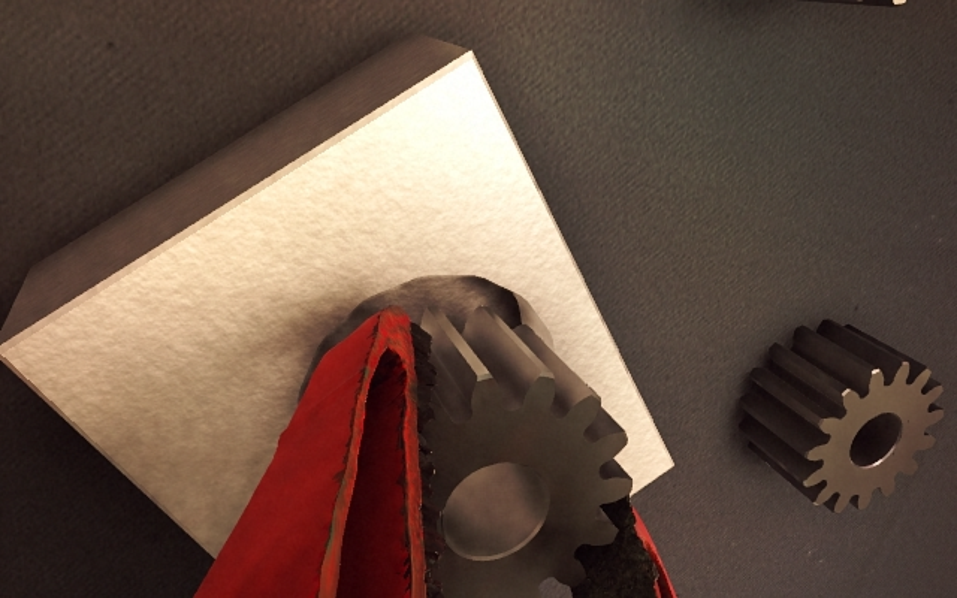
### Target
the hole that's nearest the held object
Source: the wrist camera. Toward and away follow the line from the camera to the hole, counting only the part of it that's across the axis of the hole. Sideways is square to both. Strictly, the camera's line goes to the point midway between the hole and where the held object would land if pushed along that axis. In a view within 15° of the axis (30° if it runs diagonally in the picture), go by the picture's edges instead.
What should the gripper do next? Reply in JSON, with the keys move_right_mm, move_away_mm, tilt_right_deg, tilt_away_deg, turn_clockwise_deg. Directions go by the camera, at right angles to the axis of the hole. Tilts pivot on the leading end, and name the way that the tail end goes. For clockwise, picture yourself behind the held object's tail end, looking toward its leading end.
{"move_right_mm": 0.5, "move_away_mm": -3.0, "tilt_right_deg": 0, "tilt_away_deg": 3, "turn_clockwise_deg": 0}
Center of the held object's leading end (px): (444, 422)
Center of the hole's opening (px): (435, 400)
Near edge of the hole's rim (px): (373, 294)
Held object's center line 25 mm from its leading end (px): (495, 511)
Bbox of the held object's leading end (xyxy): [316, 304, 559, 530]
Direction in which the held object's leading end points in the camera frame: [-0.32, -0.34, 0.88]
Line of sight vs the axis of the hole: 35°
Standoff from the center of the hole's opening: 3 mm
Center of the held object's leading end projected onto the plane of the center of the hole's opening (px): (440, 414)
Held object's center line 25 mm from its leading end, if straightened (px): (499, 517)
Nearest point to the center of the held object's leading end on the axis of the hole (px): (439, 408)
